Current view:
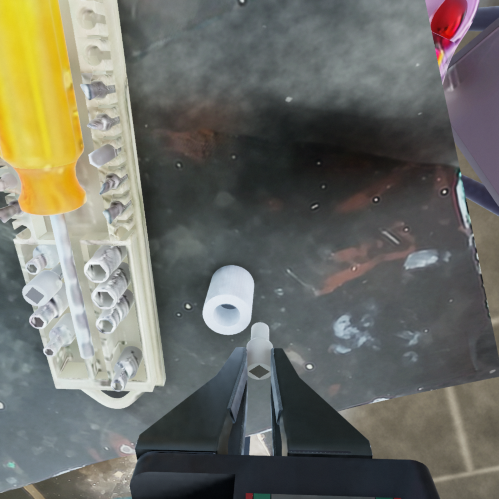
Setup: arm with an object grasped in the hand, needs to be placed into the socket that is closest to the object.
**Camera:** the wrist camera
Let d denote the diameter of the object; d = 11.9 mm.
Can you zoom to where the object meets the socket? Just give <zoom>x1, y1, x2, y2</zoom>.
<zoom>170, 220, 340, 390</zoom>
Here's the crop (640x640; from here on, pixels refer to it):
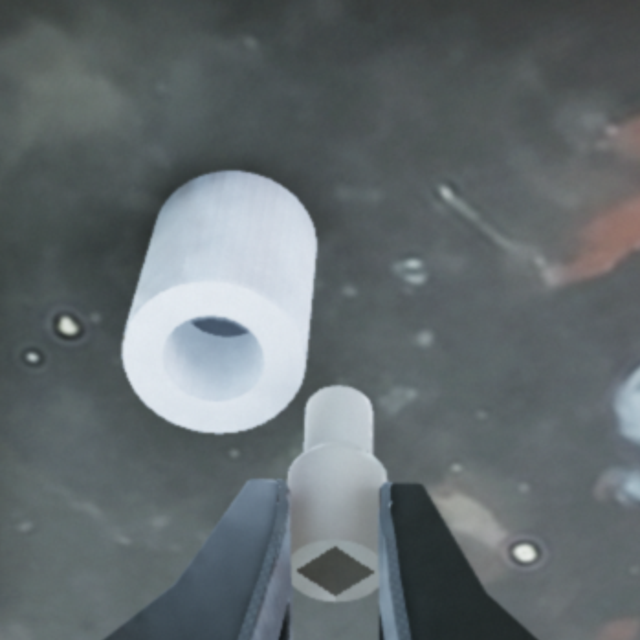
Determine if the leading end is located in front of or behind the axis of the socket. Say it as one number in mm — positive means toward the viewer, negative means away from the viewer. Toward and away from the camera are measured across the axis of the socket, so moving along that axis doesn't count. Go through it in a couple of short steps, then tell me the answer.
Leading end at [339, 407], socket at [213, 359]
Gap along the axis ≈ 3.7 mm
Pushed straight in, it lands at [340, 390]
Its miss has a component of 15.4 px away from the viewer
Scale that way ≈ 6.44 px/mm
Offset = 15.4 / 6.44 = 2.4 mm
So: -2.4
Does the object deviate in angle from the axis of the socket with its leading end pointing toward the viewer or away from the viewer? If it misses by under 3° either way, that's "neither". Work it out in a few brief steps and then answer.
Leading end at [339, 407]
20 mm back along its center line: [336, 536]
If it were straight, that would be at [333, 512]
The difference has a component of 25.0 px away from the viewer
At about 6.83 px/mm, that's 25.0 / 6.83 = 3.7 mm
Its tail end leans asin(3.7 / 20) = 11° that way, so its leading end points toward the viewer
So: toward
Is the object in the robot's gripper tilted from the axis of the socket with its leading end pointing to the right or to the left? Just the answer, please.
left
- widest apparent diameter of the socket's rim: 103 px
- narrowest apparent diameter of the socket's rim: 85 px
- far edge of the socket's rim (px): [209, 401]
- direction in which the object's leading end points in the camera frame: [0.04, -0.59, 0.81]
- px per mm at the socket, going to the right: 7.8
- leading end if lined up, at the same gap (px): [210, 376]
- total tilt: 11°
